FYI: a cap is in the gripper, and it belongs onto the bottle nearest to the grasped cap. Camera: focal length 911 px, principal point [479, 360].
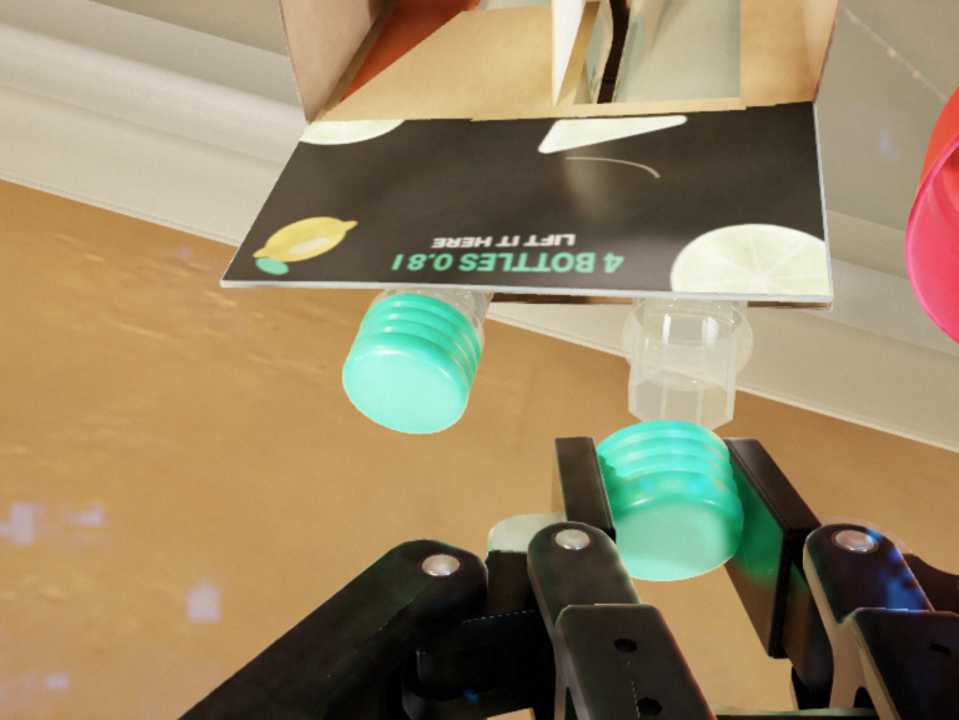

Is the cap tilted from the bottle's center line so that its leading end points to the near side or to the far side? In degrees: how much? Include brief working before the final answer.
If it were straight, the cap would be seen about 52° from end-on
It's seen about 51° from end-on
Its tail end leans 52 - 51 = 1° to the near side, so its leading end points to the far side
So: 1° to the far side
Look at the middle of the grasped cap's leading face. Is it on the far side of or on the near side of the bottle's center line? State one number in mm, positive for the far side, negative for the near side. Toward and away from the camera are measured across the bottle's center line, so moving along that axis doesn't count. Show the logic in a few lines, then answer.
Leading end at [657, 464], bottle at [680, 401]
Gap along the axis ≈ 12.2 mm
Pushed straight on, it lands at [662, 414]
Its miss has a component of 14.4 px to the far side
Scale that way ≈ 3.52 px/mm
Offset = 14.4 / 3.52 = 4.1 mm
So: 4.1
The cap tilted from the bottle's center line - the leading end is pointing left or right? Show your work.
Leading end at [657, 464]
10 mm back along its center line: [664, 509]
If it were straight, that would be at [652, 510]
The difference has a component of 12.3 px right
At about 5.9 px/mm, that's 12.3 / 5.9 = 2.1 mm
Its tail end leans asin(2.1 / 10) = 12° that way, so its leading end points left
So: left
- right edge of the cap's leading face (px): [729, 461]
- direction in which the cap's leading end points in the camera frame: [0.01, -0.70, 0.72]
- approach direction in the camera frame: [0.21, -0.71, 0.67]
